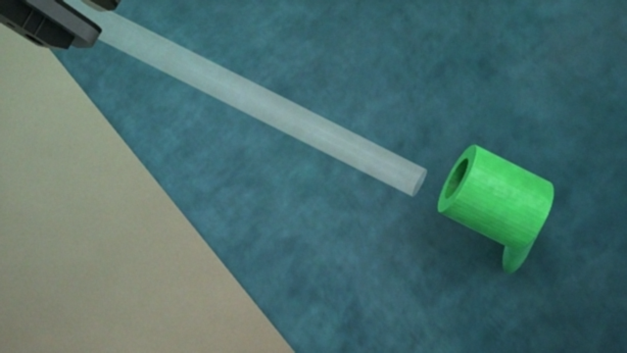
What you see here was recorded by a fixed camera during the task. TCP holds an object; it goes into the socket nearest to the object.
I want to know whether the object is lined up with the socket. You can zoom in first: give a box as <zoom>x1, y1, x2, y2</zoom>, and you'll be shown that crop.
<zoom>330, 110, 510, 290</zoom>
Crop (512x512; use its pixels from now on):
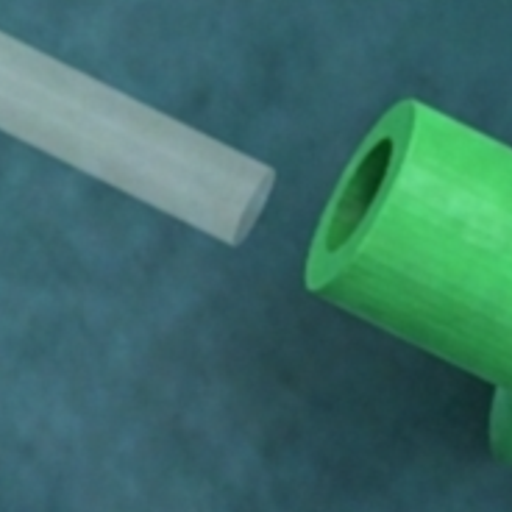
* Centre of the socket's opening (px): [358, 194]
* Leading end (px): [253, 207]
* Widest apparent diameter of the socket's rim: 129 px
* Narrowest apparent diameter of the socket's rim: 30 px
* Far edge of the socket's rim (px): [344, 189]
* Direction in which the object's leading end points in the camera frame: [0.89, 0.45, 0.02]
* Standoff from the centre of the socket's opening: 12.1 mm
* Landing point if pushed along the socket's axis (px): [339, 250]
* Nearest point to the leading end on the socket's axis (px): [274, 152]
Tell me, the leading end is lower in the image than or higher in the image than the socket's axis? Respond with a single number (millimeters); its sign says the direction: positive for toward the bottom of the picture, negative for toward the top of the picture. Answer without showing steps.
7.4
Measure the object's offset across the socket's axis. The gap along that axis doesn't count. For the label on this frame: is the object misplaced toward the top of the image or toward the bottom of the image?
Bottom
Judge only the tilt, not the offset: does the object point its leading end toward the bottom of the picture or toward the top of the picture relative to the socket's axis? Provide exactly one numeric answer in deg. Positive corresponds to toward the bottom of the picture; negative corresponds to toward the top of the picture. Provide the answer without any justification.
0
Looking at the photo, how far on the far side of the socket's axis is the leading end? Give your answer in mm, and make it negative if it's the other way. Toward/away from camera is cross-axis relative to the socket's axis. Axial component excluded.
-5.1
